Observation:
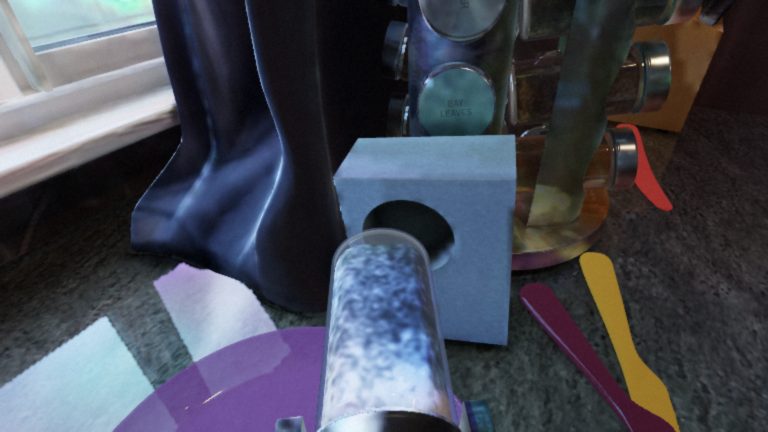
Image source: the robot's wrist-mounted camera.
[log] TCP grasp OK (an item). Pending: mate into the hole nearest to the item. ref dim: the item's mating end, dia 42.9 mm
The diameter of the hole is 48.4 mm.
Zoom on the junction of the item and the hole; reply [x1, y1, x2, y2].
[160, 2, 590, 432]
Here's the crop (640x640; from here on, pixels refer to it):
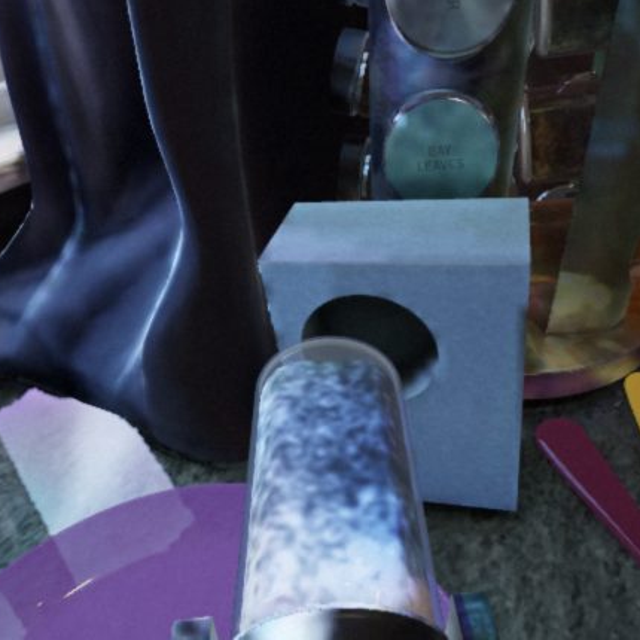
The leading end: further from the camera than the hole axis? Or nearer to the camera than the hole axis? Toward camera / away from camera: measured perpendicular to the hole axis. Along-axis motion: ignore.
nearer
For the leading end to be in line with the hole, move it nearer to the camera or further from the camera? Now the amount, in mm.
further, 10 mm
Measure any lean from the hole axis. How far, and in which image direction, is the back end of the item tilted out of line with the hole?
15° to the right
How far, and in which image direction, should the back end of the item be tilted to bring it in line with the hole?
15° to the left
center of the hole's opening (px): [368, 352]
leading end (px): [328, 387]
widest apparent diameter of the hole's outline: 140 px
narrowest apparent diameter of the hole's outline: 106 px
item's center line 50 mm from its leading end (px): [334, 535]
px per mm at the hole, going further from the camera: 2.2
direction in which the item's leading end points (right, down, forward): [-0.03, -0.60, 0.80]
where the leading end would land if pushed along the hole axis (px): [351, 324]
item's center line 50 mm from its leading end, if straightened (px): [277, 530]
